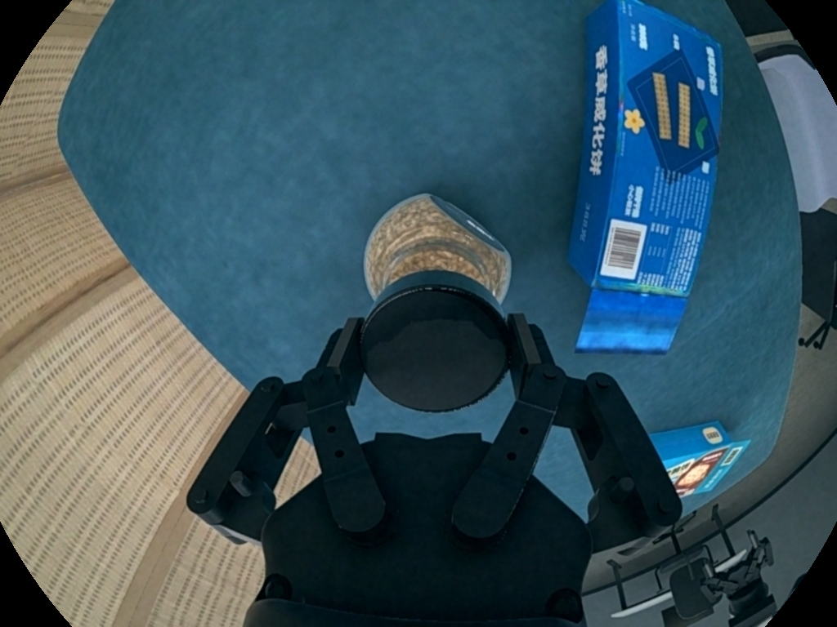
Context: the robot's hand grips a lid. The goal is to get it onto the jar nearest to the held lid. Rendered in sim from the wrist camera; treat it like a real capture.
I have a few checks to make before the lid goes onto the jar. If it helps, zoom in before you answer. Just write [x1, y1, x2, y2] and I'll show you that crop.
[320, 160, 590, 430]
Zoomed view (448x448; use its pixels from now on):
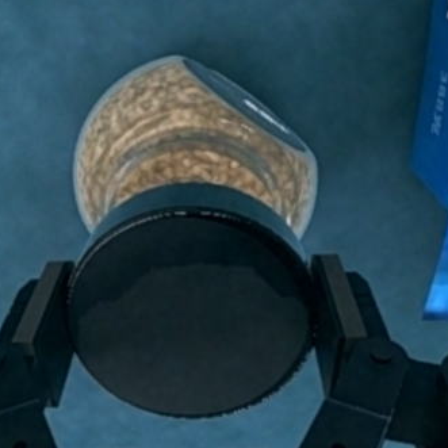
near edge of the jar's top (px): [196, 139]
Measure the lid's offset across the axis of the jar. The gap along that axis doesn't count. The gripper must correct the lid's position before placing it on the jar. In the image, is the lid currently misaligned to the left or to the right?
To the right
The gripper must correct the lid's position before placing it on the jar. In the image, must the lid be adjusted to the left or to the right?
To the left
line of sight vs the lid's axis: 31 degrees
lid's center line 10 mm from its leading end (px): [192, 310]
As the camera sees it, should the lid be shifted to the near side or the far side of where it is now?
the near side
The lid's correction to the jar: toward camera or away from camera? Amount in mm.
Toward camera, 7.1 mm.
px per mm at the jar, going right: 3.2
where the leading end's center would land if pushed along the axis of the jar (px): [195, 254]
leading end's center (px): [193, 291]
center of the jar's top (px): [191, 234]
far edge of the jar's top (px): [187, 315]
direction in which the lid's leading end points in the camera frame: [0.08, -0.45, 0.89]
